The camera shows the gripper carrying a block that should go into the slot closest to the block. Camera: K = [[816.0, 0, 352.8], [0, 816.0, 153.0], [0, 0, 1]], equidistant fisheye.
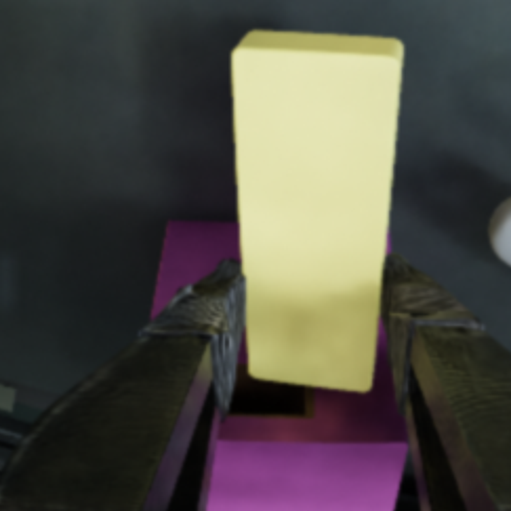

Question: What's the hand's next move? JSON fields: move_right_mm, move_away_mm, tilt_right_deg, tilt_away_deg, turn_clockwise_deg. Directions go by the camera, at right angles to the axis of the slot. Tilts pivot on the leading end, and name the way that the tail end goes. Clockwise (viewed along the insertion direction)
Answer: {"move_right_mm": -15.5, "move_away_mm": -3.5, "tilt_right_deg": 1, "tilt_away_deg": -7, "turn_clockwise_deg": -9}
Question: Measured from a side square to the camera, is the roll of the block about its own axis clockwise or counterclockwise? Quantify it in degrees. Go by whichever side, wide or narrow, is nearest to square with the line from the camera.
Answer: clockwise, 9°
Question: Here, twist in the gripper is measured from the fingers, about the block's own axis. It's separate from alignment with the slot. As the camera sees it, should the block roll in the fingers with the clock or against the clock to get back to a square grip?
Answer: against the clock
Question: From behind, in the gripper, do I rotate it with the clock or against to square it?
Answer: against
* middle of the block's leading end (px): (313, 370)
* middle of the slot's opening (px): (240, 389)
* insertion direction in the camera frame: [-0.06, 0.77, 0.63]
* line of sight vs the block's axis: 42°
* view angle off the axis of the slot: 34°
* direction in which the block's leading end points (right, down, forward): [-0.04, 0.85, 0.53]
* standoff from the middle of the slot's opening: 1.7 mm
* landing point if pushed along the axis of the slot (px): (312, 375)
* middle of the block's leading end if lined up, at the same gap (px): (240, 385)
